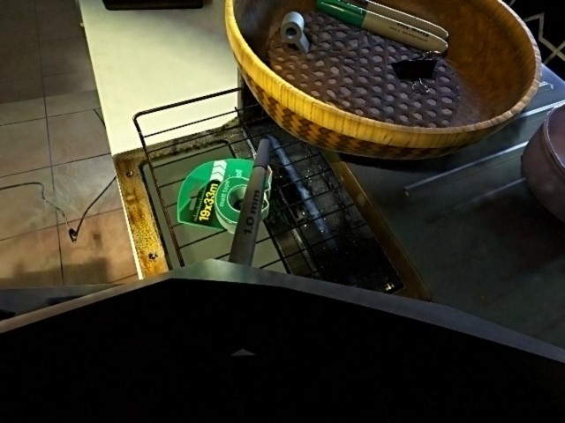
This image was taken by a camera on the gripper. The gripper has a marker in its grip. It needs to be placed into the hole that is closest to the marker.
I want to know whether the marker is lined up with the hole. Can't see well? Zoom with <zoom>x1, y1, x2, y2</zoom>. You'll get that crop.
<zoom>150, 0, 350, 200</zoom>
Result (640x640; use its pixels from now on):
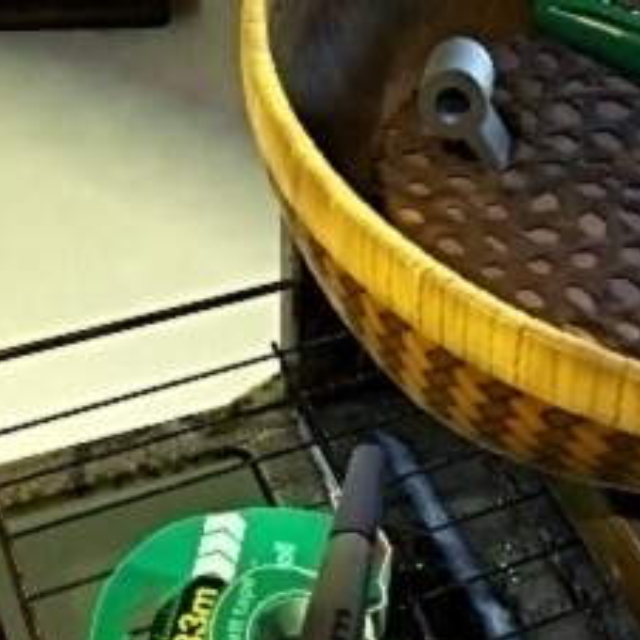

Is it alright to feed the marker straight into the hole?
Yes. It's lined up and straight, so guide it straight in.

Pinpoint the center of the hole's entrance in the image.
(452, 105)

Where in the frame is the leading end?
(370, 454)

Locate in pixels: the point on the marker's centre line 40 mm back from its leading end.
(338, 609)

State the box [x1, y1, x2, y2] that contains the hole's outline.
[434, 87, 470, 123]

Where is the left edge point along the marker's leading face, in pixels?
(353, 450)

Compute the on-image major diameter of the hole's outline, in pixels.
37 px

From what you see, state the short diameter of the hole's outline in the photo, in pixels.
35 px

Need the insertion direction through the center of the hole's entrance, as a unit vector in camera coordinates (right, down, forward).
[0.15, -0.85, 0.50]

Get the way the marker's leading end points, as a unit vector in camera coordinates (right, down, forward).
[0.12, -0.85, 0.50]

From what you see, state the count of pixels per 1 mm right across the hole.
3.6

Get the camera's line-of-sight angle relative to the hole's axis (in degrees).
29.7 degrees

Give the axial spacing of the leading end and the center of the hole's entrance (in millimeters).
132.2 mm

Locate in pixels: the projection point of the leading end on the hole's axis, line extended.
(368, 453)

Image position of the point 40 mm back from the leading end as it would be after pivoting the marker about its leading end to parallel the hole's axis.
(333, 609)

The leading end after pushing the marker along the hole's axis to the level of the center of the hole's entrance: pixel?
(453, 107)
